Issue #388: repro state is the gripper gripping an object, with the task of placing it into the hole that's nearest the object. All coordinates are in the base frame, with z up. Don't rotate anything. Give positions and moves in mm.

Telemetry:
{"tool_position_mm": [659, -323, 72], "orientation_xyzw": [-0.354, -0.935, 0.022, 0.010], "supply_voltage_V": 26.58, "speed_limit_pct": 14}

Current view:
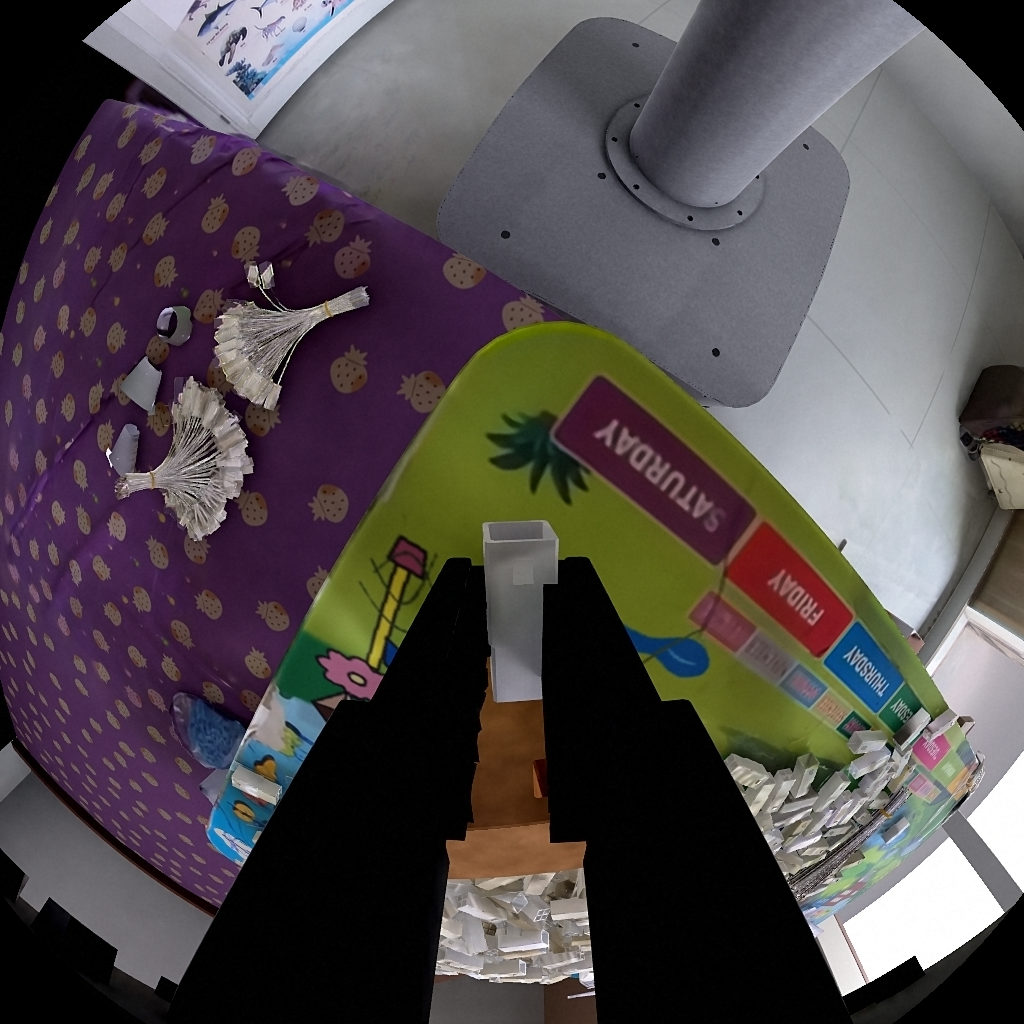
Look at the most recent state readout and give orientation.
[-0.354, -0.935, 0.022, 0.010]

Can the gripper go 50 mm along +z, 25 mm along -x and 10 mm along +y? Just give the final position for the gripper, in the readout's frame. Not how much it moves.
[634, -313, 122]
